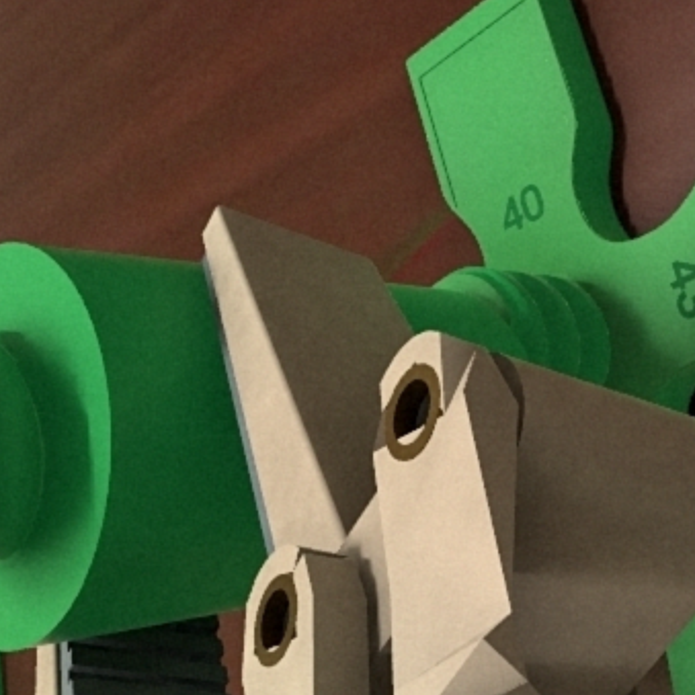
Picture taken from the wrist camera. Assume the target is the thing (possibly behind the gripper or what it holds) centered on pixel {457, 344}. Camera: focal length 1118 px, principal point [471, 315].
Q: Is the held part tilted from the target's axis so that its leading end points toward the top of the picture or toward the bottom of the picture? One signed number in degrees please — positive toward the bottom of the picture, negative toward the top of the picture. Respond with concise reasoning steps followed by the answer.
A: Leading end at [431, 428]
50 mm back along its center line: [140, 438]
If it were straight, that would be at [136, 441]
The difference has a component of 3.3 px toward the top of the picture
At about 8.67 px/mm, that's 3.3 / 8.67 = 0.4 mm
Its rear end leans asin(0.4 / 50) = 0° that way
=> 0
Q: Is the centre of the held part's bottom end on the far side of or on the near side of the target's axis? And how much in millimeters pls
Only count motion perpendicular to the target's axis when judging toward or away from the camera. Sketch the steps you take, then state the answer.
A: Leading end at [431, 428], target at [457, 344]
Gap along the axis ≈ 3.0 mm
Pushed straight on, it lands at [444, 428]
Its miss has a component of 12.9 px to the far side
Scale that way ≈ 4.9 px/mm
Offset = 12.9 / 4.9 = 2.6 mm
=> 2.6 mm to the far side
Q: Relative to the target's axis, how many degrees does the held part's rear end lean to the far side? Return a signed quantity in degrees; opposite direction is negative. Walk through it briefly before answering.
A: If it were straight, the held part would be seen about 43° from end-on
It's seen about 42° from end-on
Its rear end leans 43 - 42 = 1° to the near side, so its leading end points to the far side
=> -1
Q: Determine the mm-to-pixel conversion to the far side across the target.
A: 4.9
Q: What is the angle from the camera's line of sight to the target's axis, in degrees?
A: 42
